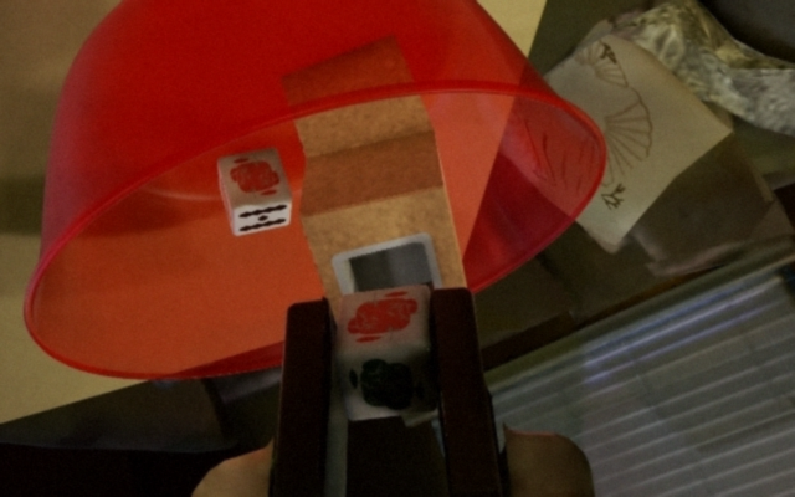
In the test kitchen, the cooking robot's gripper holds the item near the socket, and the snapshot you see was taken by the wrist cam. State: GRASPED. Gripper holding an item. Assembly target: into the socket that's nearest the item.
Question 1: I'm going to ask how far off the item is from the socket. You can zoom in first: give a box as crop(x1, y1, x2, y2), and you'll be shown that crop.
crop(280, 90, 580, 390)
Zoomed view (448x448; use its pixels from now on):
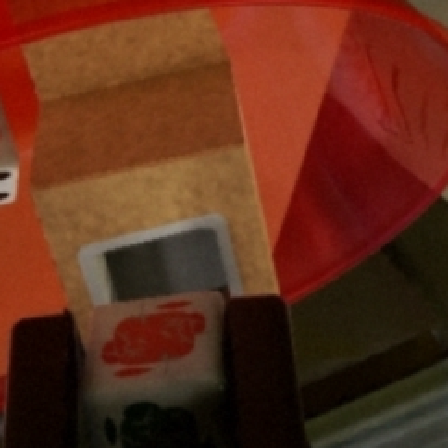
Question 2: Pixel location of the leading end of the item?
x=163, y=345
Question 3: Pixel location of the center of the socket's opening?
x=165, y=290
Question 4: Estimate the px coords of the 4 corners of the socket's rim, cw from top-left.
x=88, y=251, x=213, y=225, x=238, y=327, x=121, y=351
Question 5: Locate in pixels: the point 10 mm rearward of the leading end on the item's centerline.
x=163, y=402
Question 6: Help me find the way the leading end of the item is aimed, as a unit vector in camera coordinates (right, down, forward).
[-0.01, -0.56, 0.83]
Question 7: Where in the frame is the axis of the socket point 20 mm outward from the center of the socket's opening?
x=170, y=386
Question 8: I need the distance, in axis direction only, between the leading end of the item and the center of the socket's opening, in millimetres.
19
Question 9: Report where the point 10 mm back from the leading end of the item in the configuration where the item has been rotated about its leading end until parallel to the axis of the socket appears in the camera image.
x=165, y=401
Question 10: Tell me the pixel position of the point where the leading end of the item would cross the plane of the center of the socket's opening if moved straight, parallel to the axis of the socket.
x=159, y=257
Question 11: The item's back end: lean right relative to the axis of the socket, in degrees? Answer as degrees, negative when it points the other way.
-1
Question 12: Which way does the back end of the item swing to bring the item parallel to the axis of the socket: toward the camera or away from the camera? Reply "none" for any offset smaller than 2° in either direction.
none
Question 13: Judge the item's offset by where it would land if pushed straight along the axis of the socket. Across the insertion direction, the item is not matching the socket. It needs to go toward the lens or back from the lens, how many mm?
Back from the lens, 6 mm.
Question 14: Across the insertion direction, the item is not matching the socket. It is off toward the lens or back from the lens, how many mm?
Toward the lens, 6 mm.
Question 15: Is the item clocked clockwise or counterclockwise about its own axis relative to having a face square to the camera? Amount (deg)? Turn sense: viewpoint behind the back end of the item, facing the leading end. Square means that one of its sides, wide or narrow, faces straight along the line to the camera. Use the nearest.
6° counterclockwise
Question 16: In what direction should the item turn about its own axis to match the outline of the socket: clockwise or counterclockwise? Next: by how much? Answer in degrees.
7° counterclockwise
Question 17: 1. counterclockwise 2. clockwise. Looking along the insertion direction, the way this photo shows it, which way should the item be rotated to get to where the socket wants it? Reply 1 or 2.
1
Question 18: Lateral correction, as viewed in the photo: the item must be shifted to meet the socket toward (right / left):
Right
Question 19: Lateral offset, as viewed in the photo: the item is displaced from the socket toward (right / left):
Left
